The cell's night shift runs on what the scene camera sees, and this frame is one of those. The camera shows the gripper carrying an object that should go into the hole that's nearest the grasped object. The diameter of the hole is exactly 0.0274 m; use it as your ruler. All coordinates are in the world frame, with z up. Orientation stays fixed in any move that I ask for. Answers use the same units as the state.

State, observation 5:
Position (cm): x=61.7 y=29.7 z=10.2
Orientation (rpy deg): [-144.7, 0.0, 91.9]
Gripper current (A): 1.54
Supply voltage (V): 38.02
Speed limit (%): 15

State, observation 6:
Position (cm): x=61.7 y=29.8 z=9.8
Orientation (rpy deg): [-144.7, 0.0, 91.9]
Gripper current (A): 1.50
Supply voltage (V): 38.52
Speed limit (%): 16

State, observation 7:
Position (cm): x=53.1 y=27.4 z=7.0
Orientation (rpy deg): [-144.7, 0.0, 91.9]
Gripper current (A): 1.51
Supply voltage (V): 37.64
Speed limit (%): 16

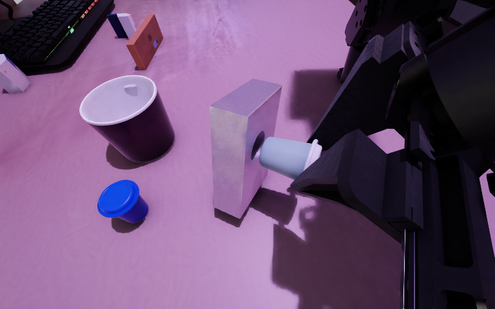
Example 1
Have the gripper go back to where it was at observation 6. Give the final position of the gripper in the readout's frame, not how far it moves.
x=61.7 y=29.8 z=9.8

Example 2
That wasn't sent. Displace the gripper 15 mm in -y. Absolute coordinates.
x=53.1 y=25.9 z=7.0
